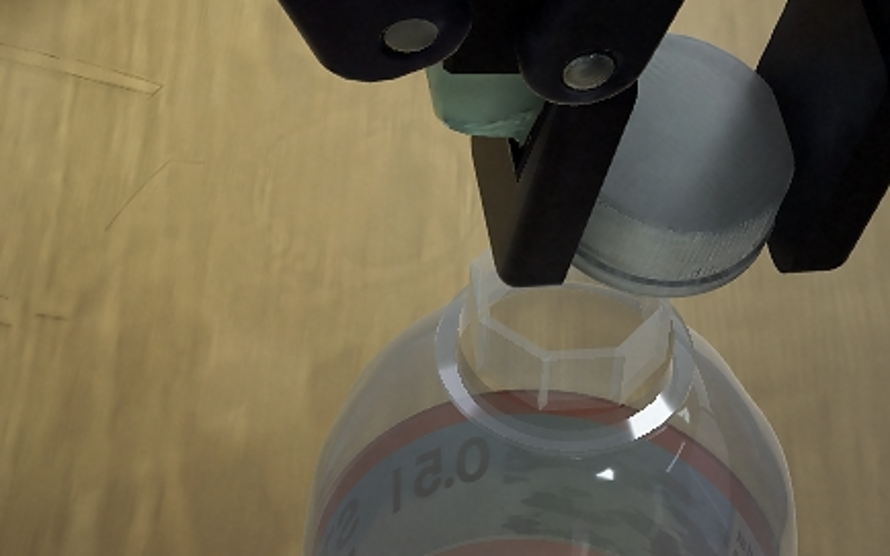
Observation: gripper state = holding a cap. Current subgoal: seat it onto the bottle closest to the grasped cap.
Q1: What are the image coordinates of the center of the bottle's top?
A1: (569, 286)
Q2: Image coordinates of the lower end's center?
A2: (646, 189)
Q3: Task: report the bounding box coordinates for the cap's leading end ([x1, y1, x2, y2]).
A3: [521, 87, 771, 298]
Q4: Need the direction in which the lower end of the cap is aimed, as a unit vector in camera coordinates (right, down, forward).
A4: [-0.11, 0.56, 0.82]
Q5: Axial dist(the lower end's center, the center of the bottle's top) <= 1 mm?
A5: no
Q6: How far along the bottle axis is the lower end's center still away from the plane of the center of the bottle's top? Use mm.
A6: 9.3 mm
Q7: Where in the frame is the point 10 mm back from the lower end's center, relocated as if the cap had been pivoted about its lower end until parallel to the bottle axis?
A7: (654, 124)
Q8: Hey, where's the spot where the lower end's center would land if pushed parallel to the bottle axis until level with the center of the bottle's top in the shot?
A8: (639, 246)
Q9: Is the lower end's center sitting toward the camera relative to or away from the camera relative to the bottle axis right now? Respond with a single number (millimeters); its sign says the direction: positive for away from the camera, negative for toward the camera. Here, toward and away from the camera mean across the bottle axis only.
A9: 7.6
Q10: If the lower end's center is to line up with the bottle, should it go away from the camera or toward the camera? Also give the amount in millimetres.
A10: toward, 7.6 mm
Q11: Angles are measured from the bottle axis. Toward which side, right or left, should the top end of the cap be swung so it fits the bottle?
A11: left
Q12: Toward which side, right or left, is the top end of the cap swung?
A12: right
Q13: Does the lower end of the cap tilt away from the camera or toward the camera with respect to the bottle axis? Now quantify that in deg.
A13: away, 11°
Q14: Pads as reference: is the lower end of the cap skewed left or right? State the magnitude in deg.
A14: 0°
